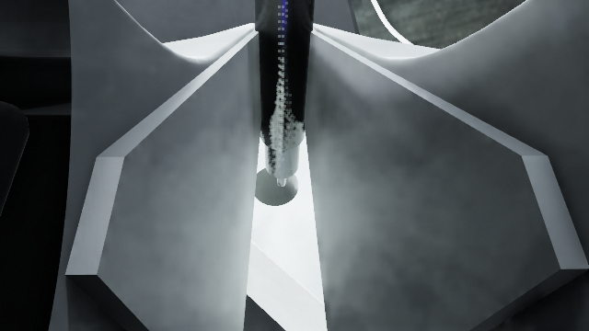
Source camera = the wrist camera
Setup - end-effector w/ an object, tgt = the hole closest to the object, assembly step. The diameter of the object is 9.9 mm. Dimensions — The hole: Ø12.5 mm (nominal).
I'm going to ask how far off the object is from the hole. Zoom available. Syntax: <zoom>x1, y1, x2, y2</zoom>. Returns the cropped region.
<zoom>190, 90, 400, 300</zoom>
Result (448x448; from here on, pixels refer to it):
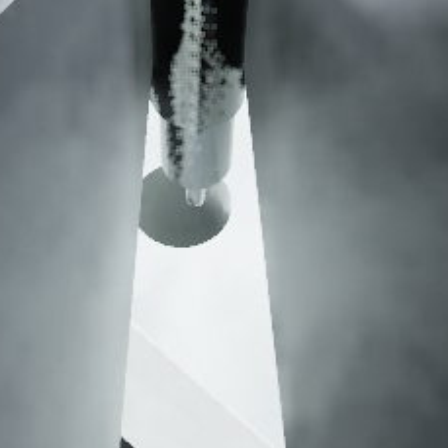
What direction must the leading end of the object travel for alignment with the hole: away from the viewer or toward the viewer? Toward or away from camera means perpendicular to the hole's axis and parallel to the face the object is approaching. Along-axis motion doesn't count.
Away
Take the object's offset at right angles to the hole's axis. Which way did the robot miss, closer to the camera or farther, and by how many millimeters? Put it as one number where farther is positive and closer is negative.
-3.3 mm
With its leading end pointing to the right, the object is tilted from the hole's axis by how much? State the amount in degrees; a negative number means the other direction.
-0.9
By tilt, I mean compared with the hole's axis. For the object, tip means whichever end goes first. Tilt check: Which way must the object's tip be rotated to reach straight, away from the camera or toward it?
The tip must be rotated 1.6° toward the camera.
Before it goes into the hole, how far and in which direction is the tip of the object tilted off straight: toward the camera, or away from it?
1.6° away from the camera
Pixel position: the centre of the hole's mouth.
(181, 204)
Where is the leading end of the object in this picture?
(195, 201)
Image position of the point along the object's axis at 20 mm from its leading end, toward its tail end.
(197, 102)
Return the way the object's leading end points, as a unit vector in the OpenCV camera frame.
[-0.03, 0.54, 0.84]
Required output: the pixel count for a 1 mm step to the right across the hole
8.1
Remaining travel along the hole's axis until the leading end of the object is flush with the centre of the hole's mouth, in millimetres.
5.9 mm
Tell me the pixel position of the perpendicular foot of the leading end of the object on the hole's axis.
(181, 178)
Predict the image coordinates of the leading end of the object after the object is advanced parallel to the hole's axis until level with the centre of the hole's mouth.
(195, 226)
